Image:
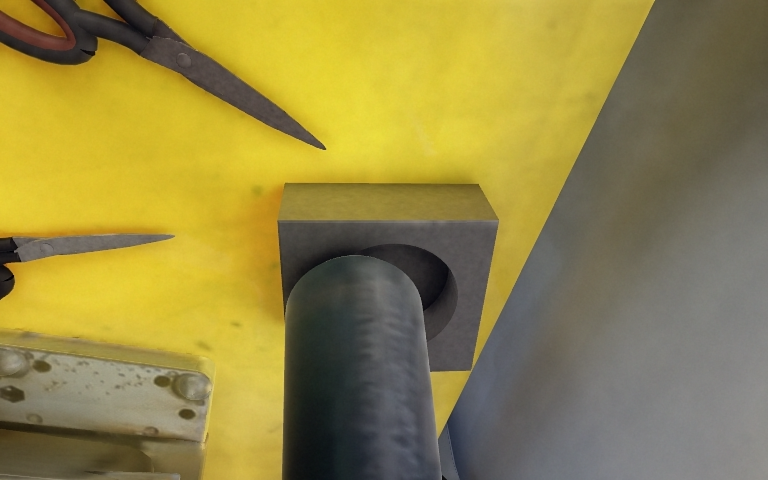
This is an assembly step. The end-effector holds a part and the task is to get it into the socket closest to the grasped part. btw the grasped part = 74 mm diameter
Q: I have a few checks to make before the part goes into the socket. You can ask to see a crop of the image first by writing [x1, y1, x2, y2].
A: [150, 70, 560, 480]
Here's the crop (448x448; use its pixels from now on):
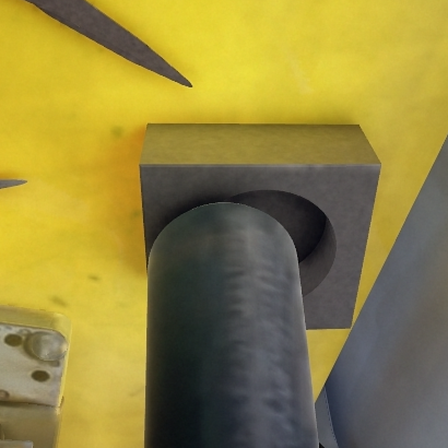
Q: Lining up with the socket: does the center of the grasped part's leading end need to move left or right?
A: right
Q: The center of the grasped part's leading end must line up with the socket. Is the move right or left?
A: right
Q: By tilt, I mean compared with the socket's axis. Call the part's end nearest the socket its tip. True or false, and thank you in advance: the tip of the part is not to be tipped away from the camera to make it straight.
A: True
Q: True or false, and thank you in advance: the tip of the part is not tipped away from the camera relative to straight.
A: False
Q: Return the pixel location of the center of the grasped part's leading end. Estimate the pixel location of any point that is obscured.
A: (223, 263)
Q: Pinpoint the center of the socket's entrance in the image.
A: (262, 254)
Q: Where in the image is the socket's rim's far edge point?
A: (266, 309)
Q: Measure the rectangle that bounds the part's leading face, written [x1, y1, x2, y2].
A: [152, 201, 292, 319]
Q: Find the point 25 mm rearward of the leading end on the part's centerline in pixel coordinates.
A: (224, 294)
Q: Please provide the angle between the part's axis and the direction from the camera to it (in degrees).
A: 34
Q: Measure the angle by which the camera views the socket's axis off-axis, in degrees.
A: 39
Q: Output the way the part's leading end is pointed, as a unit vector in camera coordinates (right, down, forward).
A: [-0.08, -0.44, 0.90]
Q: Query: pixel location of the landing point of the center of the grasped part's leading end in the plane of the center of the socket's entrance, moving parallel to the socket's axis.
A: (223, 257)
